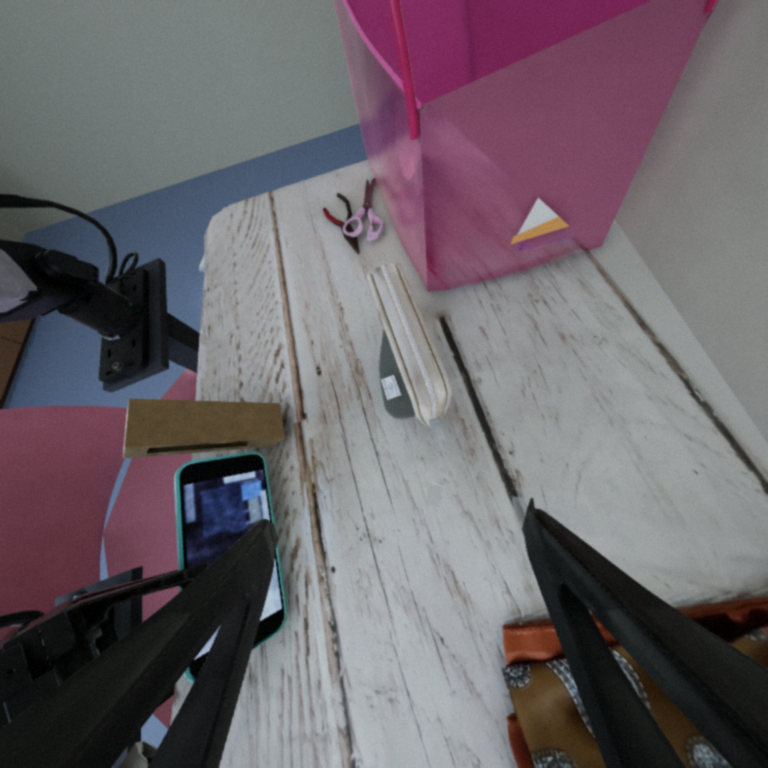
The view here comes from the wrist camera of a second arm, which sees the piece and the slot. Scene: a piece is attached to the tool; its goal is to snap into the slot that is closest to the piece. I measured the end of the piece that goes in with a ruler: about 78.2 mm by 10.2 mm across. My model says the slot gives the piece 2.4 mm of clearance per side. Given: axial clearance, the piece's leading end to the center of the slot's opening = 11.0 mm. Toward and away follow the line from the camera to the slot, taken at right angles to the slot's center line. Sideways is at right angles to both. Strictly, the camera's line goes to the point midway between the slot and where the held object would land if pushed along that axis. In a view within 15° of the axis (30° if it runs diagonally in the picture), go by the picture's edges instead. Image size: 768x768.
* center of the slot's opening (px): (204, 446)
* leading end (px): (223, 456)
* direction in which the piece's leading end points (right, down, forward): [-0.27, -0.92, 0.29]
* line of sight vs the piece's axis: 80 deg
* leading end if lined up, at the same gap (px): (204, 458)
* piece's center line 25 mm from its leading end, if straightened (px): (224, 482)
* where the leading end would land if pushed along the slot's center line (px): (222, 446)

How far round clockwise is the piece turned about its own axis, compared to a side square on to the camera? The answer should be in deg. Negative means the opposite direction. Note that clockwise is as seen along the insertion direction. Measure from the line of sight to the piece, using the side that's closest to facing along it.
16

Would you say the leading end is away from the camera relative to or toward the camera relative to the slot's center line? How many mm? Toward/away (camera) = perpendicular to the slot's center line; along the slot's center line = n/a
Hard to tell from this view: somewhere between 2.0 mm toward and 12.0 mm away. A closer look or another angle would help.

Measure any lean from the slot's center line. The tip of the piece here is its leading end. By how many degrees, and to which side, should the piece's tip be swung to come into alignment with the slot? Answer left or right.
2 degrees, right

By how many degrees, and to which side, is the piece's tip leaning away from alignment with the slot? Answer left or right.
2 degrees, left

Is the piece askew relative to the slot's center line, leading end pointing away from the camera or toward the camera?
toward
